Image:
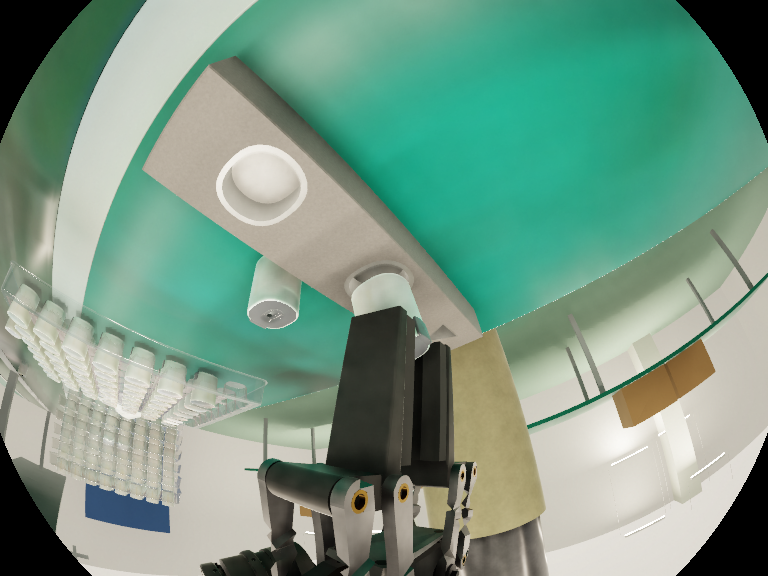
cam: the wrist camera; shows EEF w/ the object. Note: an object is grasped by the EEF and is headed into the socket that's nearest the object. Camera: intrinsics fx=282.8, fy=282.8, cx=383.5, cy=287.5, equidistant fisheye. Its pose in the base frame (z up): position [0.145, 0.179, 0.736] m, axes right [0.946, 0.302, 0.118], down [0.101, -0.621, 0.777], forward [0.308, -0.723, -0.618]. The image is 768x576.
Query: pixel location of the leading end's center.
(381, 294)
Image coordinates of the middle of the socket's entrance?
(379, 284)
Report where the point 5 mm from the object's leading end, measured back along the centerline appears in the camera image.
(383, 301)
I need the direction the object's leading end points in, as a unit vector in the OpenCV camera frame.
[-0.22, -0.72, 0.66]
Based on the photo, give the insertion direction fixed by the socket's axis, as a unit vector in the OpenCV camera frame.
[-0.12, -0.78, 0.62]
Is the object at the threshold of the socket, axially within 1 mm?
No
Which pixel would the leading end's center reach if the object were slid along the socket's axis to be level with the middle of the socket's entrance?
(379, 282)
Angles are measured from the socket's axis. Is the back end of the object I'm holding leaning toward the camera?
Yes.
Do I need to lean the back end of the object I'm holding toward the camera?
No.
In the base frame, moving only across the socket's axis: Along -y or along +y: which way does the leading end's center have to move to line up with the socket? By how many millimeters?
-y, 1.3 mm
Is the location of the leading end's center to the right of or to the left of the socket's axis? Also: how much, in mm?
Right, 0.1 mm
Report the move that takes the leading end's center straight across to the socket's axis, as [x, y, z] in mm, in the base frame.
[0.4, -1.3, 0.0]
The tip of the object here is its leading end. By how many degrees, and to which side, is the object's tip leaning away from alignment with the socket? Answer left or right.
6 degrees, left
